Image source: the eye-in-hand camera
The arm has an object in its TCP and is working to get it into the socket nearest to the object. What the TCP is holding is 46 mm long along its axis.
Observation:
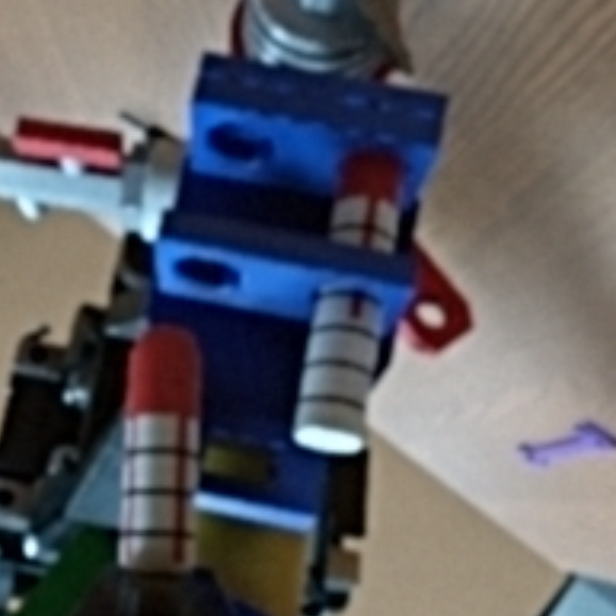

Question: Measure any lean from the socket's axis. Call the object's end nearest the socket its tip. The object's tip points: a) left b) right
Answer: a
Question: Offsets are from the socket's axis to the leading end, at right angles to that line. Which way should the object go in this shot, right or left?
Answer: It should go right.
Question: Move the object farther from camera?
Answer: Yes
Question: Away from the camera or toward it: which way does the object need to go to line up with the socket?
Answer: away
